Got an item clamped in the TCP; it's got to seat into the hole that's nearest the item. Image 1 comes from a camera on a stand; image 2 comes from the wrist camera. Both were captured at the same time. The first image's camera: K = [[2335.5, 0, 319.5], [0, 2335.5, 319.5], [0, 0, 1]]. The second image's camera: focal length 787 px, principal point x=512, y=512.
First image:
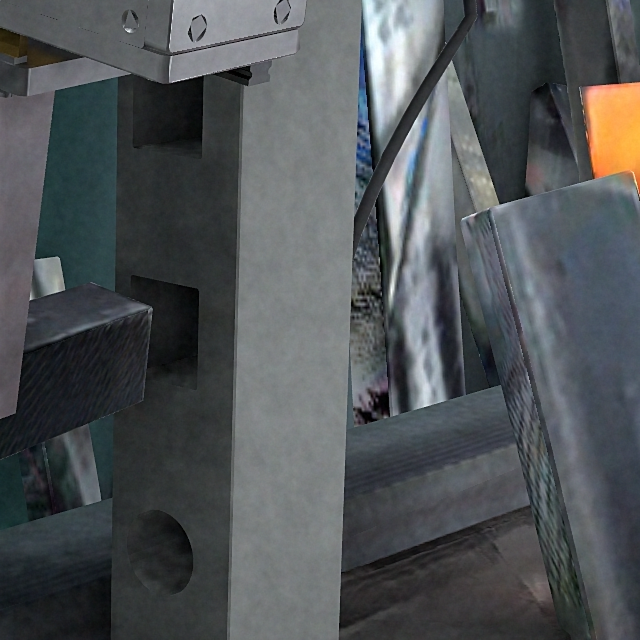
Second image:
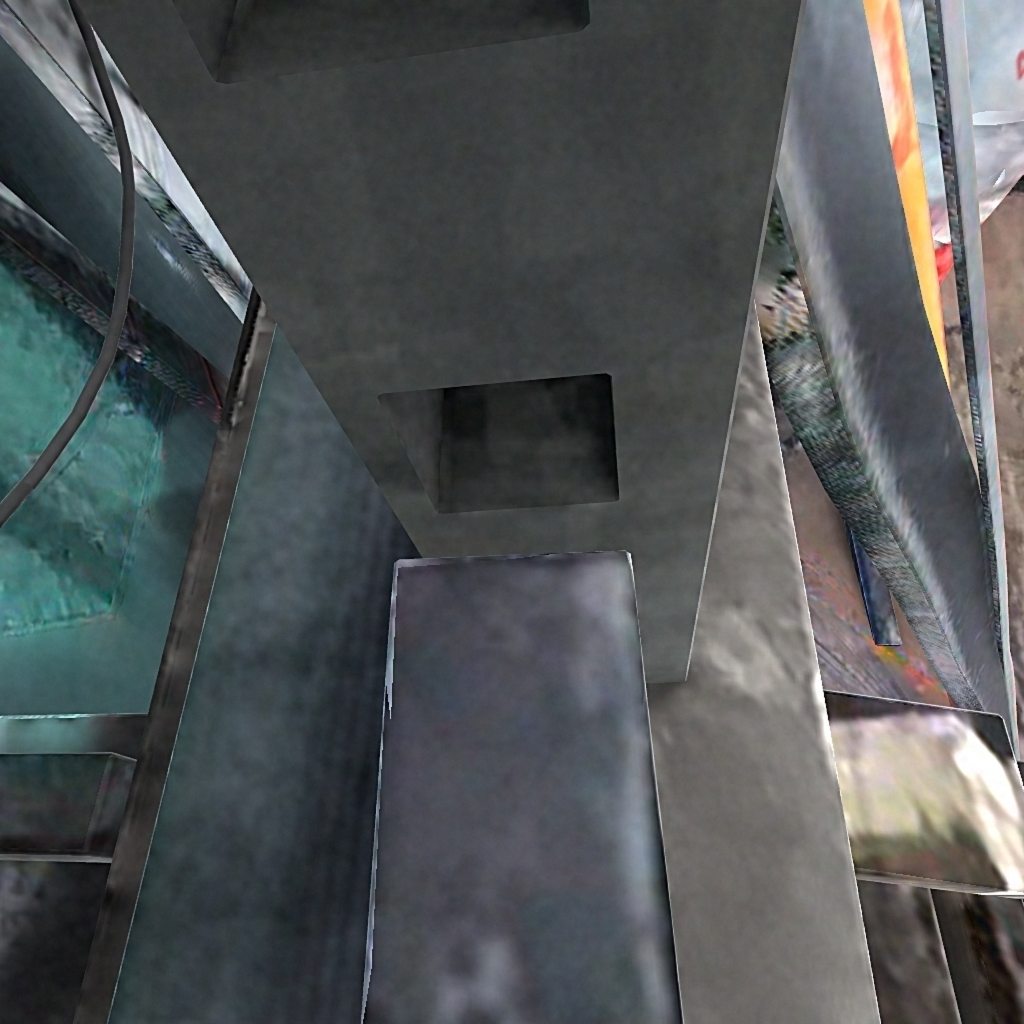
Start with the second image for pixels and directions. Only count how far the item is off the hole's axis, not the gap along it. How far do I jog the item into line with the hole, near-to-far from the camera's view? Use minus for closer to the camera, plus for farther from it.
+0.7 mm

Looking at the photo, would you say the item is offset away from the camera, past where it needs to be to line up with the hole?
No

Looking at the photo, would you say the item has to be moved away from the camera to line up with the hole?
Yes

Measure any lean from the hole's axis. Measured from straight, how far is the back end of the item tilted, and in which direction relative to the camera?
4°, away from the camera

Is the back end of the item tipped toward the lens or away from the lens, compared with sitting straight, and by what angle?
Away from the lens, 4°
